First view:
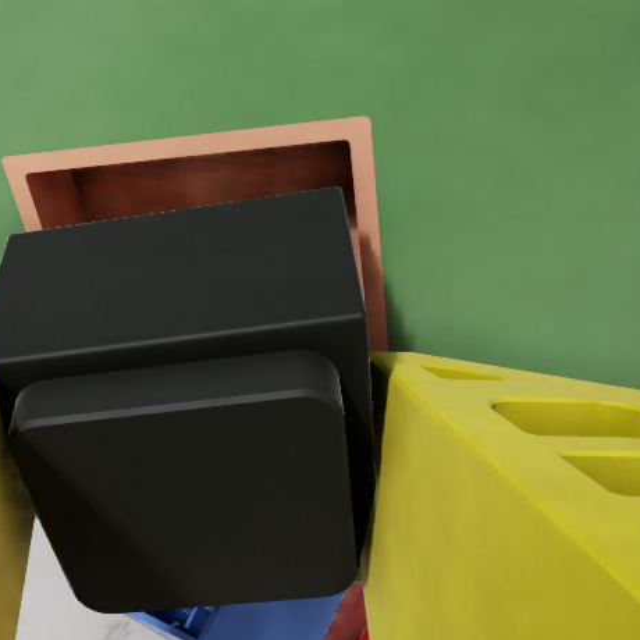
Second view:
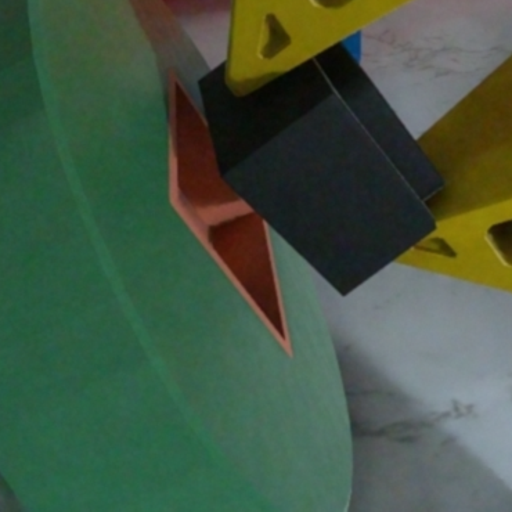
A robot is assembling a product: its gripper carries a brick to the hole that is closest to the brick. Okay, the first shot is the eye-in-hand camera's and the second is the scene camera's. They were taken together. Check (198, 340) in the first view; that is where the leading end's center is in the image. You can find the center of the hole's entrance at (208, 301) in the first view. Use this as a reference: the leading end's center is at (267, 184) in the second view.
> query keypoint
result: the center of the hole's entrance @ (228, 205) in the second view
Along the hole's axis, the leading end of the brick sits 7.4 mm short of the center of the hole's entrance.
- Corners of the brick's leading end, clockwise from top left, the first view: (6, 233), (341, 184), (358, 429), (91, 458)
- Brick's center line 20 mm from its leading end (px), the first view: (194, 485)
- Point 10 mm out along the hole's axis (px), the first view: (189, 354)
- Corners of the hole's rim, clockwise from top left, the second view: (175, 79), (260, 207), (286, 342), (177, 202)
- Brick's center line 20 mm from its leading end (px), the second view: (363, 112)
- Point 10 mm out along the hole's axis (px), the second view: (282, 180)
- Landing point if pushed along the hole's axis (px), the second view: (227, 203)
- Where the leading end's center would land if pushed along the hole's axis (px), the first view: (212, 301)

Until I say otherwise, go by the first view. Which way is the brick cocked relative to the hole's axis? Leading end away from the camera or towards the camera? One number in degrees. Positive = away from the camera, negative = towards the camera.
0

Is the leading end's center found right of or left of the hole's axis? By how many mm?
Right, 0.4 mm

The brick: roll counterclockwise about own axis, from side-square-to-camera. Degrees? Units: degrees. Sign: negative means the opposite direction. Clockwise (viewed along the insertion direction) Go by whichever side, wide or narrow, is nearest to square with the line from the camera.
11

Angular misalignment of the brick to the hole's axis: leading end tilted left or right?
Left

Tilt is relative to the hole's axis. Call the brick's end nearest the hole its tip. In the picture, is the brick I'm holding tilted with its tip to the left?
Yes

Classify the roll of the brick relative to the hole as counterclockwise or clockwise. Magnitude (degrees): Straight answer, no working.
Clockwise, 2 deg

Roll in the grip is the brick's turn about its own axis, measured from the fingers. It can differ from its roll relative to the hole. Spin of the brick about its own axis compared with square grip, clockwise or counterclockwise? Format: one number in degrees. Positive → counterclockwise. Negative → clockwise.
10

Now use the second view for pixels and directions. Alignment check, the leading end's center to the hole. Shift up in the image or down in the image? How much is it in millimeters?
Down, 0.4 mm
